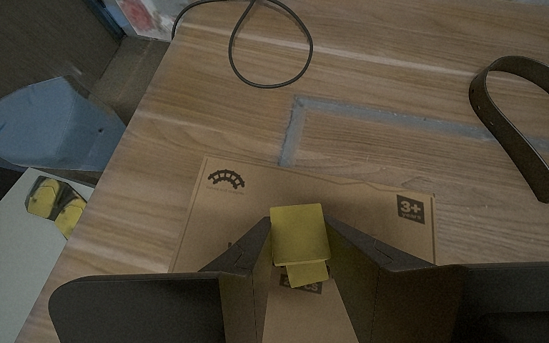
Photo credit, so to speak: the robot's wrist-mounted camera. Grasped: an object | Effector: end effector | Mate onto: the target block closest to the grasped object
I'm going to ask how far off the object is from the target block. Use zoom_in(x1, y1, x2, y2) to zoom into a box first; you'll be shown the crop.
zoom_in(210, 170, 360, 320)
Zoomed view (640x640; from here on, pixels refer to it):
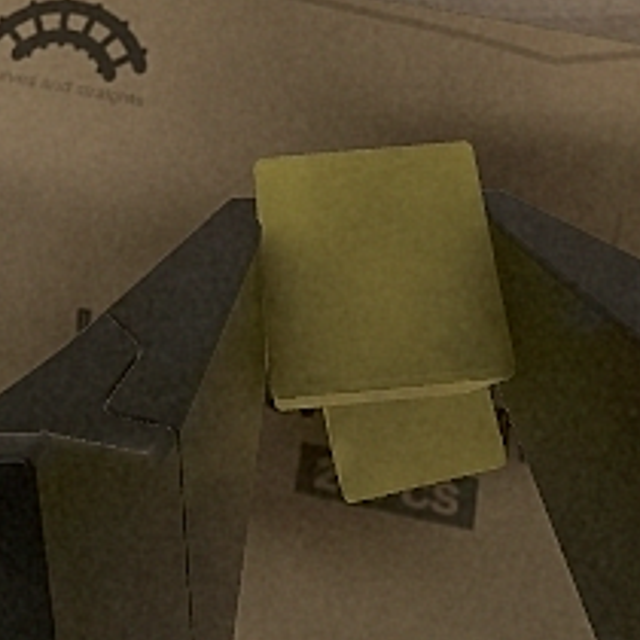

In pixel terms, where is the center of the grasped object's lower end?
(361, 298)

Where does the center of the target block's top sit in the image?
(406, 395)

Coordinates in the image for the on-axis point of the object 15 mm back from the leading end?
(370, 277)

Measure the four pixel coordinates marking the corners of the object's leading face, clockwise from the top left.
(259, 212), (438, 196), (473, 392), (274, 411)

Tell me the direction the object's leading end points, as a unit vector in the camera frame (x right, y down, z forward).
[0.02, 0.47, 0.88]

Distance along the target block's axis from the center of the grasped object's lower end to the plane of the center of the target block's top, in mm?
Can't tell exactly from nearly end-on: about 9 to 25 mm. A side view would settle it.

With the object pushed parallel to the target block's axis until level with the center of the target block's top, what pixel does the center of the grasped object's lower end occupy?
(348, 294)

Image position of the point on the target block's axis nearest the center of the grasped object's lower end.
(430, 418)

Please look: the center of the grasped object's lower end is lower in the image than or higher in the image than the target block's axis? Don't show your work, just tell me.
Higher

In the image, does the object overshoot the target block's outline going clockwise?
Yes.

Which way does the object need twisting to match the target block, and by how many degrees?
Counterclockwise, 7°

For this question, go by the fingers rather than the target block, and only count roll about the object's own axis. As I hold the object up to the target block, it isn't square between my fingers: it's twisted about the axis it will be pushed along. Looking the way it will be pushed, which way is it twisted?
Counterclockwise

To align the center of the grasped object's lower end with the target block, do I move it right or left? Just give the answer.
Right

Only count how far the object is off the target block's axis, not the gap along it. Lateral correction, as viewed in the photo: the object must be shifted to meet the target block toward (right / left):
Right

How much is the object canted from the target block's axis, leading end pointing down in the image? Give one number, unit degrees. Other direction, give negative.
10
